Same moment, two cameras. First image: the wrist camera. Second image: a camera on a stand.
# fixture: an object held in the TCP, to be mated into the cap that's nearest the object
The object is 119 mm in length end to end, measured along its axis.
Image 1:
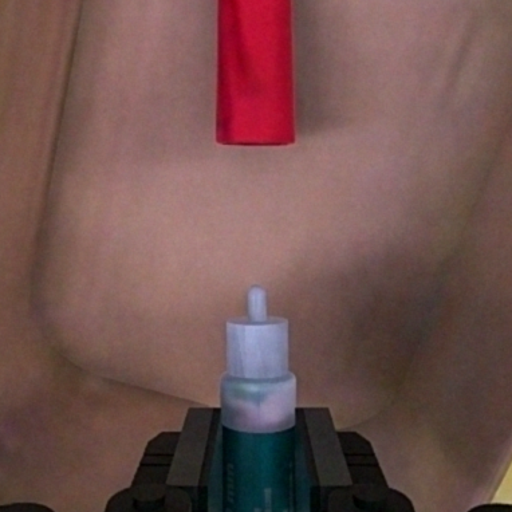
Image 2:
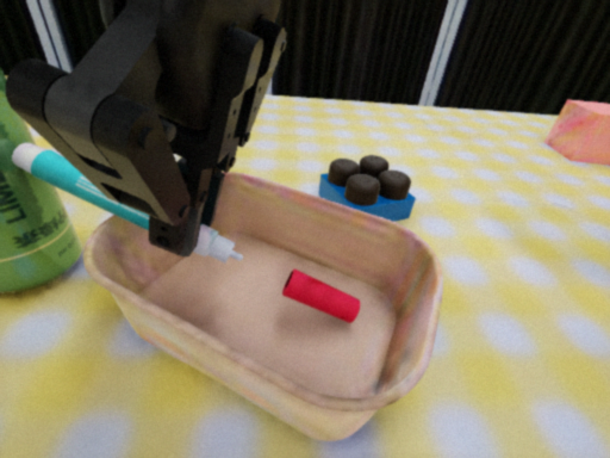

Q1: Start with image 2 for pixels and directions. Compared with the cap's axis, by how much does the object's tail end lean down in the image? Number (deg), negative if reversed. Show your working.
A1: Leading end at (242, 259)
50 mm back along its center line: (156, 217)
If it were straight, that would be at (156, 219)
The difference has a component of 1.7 px up in the image
At about 1.93 px/mm, that's 1.7 / 1.93 = 0.9 mm
Its tail end leans asin(0.9 / 50) = 1° that way, so its leading end points down in the image
=> -1

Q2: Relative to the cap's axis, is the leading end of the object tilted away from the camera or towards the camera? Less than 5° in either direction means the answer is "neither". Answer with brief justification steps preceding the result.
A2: Leading end at (242, 259)
50 mm back along its center line: (156, 217)
If it were straight, that would be at (156, 219)
The difference has a component of 1.0 px towards the camera
At about 0.61 px/mm, that's 1.0 / 0.61 = 1.6 mm
Its tail end leans asin(1.6 / 50) = 2° that way, so its leading end points away from the camera
=> neither

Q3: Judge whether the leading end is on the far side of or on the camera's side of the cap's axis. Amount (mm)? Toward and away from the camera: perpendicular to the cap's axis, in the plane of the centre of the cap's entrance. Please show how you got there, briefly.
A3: Image 2: leading end at (242, 259), cap at (288, 281)
Image 1: leading end at (256, 284), cap at (255, 143)
Let g be the gap along the axis, d the offset away from image 2's camera, and s the offset downward in image 2
s ≈ -1.0 mm
In image 2 it looks 27.8 mm out along the axis: 0.99 g + 0.13 d = 27.8
In image 1 it looks 0.1 mm across the axis (right is positive): -0.65 d + 0.76 s = 0.1
Solving: g = 28.3 mm, d = -1.3 mm
=> 1.3 mm to the camera's side

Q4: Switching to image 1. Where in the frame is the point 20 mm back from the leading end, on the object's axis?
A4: (257, 384)

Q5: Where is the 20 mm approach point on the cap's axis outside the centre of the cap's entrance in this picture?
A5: (255, 242)

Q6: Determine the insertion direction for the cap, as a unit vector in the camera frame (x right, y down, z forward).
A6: [0.00, -1.00, -0.03]

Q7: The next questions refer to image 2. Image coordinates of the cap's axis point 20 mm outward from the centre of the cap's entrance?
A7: (255, 266)

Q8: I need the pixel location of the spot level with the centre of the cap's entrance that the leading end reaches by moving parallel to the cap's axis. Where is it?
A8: (289, 280)

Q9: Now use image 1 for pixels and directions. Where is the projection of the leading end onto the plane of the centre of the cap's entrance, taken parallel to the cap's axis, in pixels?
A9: (256, 143)
